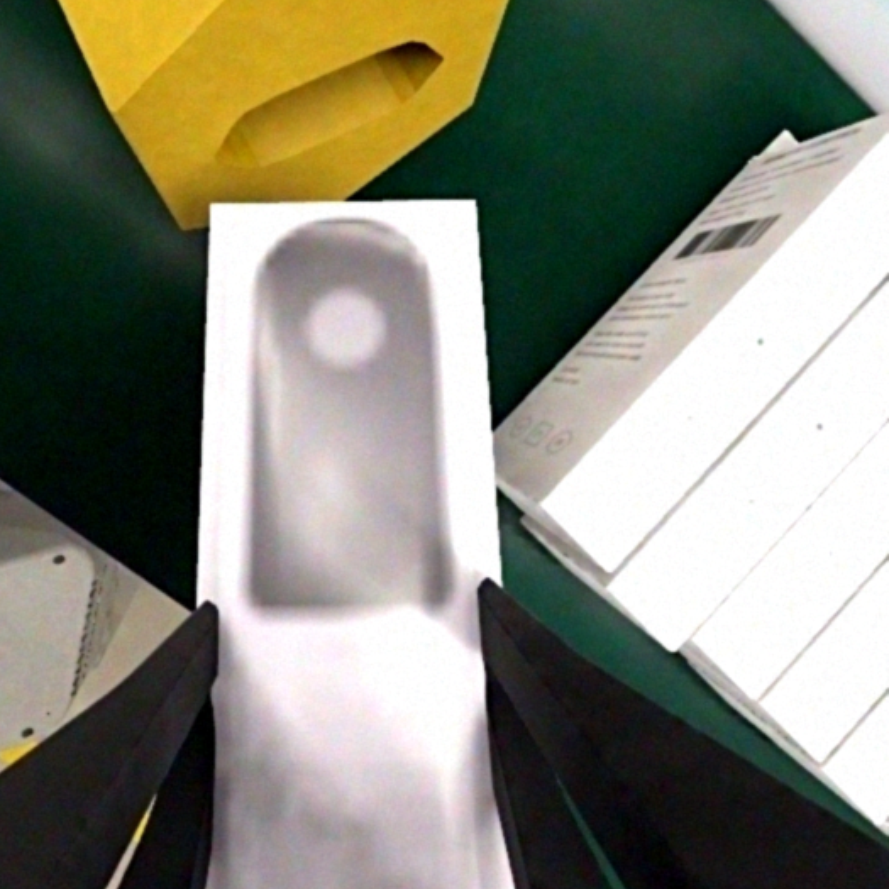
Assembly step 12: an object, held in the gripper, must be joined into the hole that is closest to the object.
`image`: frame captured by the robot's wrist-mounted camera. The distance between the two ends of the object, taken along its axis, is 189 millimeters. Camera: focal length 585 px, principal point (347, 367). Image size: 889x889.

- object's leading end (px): (343, 202)
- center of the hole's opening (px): (330, 108)
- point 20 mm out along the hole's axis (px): (370, 183)
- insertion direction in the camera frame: [-0.44, -0.88, 0.17]
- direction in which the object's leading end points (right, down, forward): [-0.02, -0.98, 0.21]
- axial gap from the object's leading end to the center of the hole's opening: 24 mm
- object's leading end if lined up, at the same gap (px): (378, 197)
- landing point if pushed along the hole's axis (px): (294, 109)
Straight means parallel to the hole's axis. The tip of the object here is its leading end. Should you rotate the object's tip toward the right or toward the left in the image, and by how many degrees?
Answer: Toward the left, 24°
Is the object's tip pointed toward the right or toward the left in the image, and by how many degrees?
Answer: Toward the right, 24°
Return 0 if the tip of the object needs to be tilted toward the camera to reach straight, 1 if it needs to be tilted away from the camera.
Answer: 0
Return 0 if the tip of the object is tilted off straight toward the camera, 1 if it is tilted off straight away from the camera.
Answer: 1
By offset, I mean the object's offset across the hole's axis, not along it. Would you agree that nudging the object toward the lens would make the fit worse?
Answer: Yes
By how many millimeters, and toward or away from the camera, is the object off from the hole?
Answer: 7 mm toward the camera.
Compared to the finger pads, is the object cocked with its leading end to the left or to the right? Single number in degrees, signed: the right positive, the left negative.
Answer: 1
